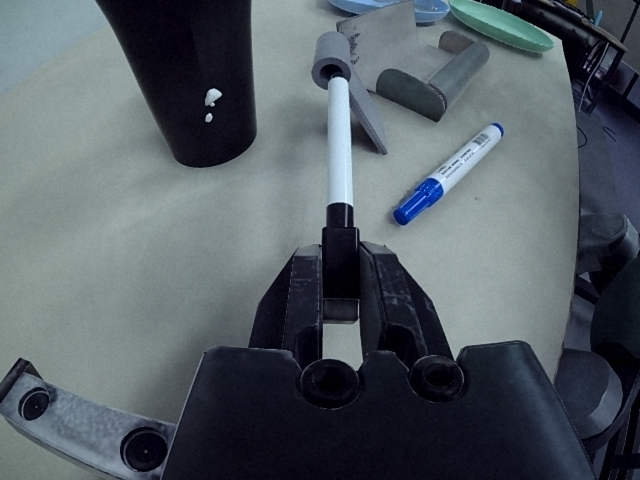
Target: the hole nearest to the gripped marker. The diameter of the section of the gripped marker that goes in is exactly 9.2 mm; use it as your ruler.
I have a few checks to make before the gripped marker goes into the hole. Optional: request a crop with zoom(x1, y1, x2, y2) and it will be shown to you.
zoom(290, 30, 390, 130)
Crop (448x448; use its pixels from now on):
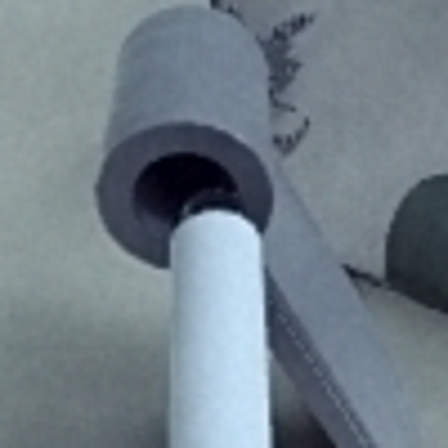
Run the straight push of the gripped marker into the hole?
No. Swing the gripped marker's tail end 11 degrees to the near side, pivoting on its leading end. Shift the gripped marker 3.4 mm left and 2.2 mm to the far side. Then guide it straight in.
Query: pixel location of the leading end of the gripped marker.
(215, 213)
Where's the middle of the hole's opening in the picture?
(185, 199)
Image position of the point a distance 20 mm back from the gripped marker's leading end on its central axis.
(217, 337)
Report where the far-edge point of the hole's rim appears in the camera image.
(184, 244)
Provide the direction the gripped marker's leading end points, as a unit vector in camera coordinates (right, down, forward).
[0.02, -0.93, 0.37]
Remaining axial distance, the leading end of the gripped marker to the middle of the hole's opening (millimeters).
7.5 mm
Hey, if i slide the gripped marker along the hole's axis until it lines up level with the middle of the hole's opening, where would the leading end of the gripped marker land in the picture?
(215, 183)
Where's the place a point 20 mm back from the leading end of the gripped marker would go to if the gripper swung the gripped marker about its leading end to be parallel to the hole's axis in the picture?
(214, 307)
